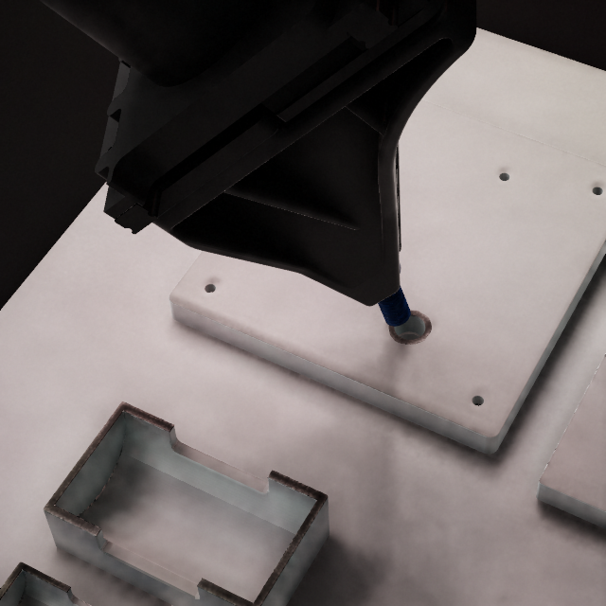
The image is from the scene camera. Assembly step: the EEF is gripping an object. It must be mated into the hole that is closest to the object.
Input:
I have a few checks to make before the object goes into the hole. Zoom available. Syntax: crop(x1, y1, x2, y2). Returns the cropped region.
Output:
crop(360, 280, 460, 380)
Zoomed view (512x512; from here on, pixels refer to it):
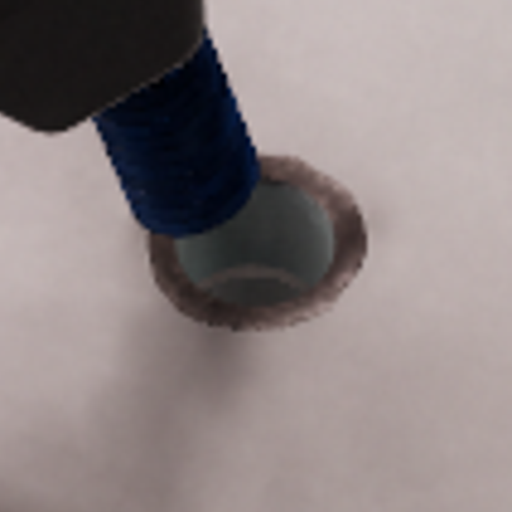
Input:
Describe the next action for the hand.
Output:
Tilt the object's upper end 15 degrees to the right and 3 degrees toward the viewer, pivoting on its lower end. Move the object 4 mm to the right and 1 mm away from the viewer. Then guide it straight in.
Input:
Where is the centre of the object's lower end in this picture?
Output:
[195, 184]
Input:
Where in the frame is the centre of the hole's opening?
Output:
[255, 241]
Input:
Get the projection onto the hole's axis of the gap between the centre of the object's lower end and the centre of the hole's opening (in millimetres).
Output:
7 mm
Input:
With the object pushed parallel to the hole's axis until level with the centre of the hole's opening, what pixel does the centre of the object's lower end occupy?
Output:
[194, 251]
